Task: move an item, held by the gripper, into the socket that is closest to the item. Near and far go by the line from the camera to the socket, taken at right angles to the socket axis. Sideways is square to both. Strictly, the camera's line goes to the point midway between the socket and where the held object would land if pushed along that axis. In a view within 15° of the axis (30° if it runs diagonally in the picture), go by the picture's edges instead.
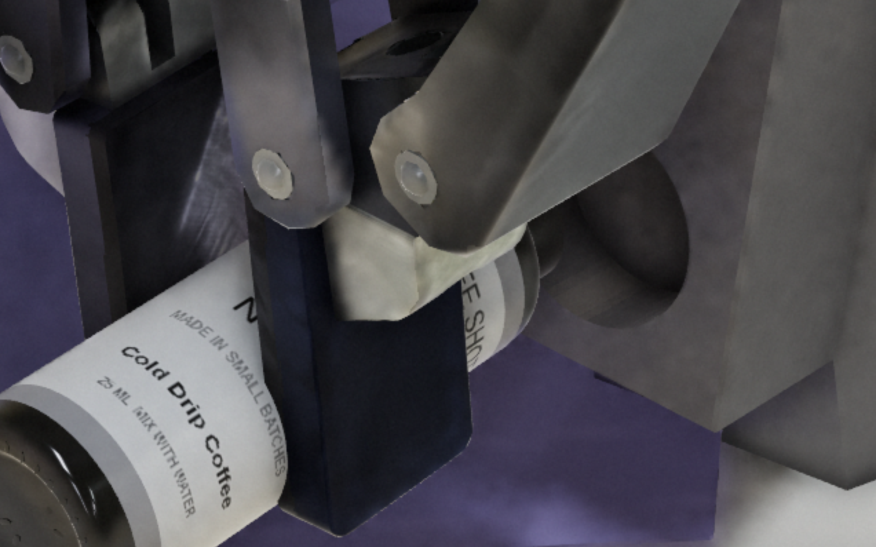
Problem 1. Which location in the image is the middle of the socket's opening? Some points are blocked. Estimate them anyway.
[596, 221]
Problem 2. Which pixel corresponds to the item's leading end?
[506, 210]
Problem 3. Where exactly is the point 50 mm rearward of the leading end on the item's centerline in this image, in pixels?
[170, 430]
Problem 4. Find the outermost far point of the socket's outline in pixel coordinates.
[523, 258]
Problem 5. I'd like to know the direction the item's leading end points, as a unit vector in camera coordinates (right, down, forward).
[0.62, -0.44, 0.65]
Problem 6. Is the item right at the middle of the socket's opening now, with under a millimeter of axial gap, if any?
no
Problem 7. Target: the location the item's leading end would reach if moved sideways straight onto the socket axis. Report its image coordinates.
[547, 247]
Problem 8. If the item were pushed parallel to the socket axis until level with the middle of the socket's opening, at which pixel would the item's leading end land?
[555, 184]
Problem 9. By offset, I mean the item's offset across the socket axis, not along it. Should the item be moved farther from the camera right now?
No
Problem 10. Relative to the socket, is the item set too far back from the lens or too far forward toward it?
Too far back from the lens, 3 mm.
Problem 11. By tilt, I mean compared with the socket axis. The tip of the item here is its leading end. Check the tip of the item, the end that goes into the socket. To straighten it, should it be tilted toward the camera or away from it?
Away from it
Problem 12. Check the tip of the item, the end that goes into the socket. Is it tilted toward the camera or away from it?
Toward the camera
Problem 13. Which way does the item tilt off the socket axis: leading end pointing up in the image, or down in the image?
up
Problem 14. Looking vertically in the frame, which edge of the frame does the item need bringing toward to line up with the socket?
The bottom edge
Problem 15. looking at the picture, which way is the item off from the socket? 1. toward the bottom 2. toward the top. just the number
2
